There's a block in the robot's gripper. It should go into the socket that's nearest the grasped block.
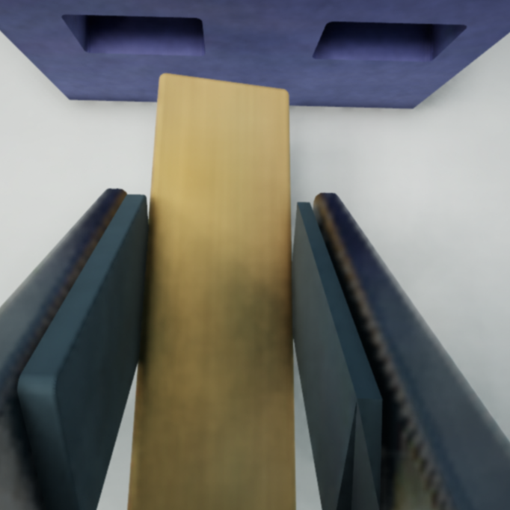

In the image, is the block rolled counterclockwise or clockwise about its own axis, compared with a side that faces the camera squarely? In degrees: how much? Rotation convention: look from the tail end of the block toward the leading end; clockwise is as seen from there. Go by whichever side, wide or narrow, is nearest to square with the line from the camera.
9° clockwise
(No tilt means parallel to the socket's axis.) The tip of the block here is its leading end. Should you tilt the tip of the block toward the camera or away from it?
toward
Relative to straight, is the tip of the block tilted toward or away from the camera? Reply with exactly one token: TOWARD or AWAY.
AWAY
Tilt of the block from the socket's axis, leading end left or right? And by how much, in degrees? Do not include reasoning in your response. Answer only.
1° right
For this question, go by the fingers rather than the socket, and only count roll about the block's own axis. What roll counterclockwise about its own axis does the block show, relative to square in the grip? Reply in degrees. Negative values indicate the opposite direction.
-11
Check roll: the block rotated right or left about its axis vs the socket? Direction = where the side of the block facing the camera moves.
right
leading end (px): (219, 101)
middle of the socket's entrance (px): (138, 37)
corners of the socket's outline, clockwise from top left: (59, 14), (201, 18), (205, 56), (86, 52)
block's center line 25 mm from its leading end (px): (216, 218)
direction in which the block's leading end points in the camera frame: [0.02, -0.96, 0.28]
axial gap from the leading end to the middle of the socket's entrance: 12.5 mm
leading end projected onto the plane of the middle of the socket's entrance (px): (221, 39)
